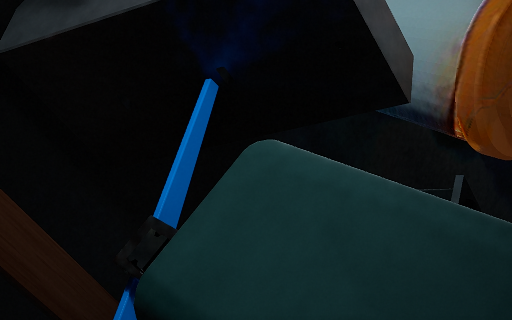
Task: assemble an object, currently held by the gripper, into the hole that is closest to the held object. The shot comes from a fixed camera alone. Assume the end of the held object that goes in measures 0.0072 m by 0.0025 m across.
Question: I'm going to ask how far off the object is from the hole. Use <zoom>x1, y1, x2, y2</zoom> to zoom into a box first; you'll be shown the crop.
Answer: <zoom>160, 50, 280, 170</zoom>
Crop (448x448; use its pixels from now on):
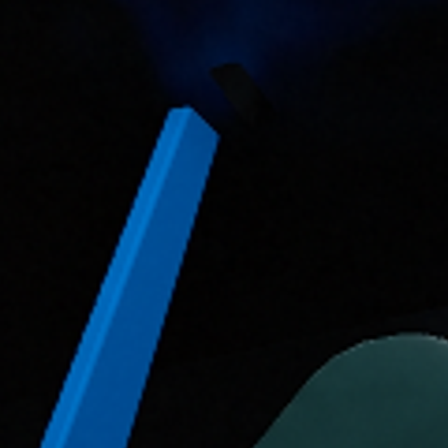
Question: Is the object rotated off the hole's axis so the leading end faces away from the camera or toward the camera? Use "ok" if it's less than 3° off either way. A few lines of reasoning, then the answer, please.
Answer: If it were straight, the object would be seen about 48° from end-on
It's seen about 52° from end-on
Its back end leans 52 - 48 = 4° away from the camera, so its leading end points toward the camera
Final answer: toward
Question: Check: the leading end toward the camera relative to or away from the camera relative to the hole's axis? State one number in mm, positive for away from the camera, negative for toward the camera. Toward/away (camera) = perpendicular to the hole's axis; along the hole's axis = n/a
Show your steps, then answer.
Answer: Leading end at (196, 118), hole at (244, 94)
Gap along the axis ≈ 1.6 mm
Pushed straight in, it lands at (199, 107)
Its miss has a component of 24.0 px away from the camera
Scale that way ≈ 7.11 px/mm
Offset = 24.0 / 7.11 = 3.4 mm
Final answer: +3.4
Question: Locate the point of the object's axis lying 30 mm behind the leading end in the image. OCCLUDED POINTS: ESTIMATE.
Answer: (110, 369)
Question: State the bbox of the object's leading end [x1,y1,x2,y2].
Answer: [173, 97, 219, 140]
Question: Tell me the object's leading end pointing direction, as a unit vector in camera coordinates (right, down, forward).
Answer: [0.23, -0.80, 0.55]
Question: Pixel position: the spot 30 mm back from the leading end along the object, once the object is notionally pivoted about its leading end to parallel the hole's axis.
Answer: (131, 360)
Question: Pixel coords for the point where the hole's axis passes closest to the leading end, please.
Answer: (240, 106)
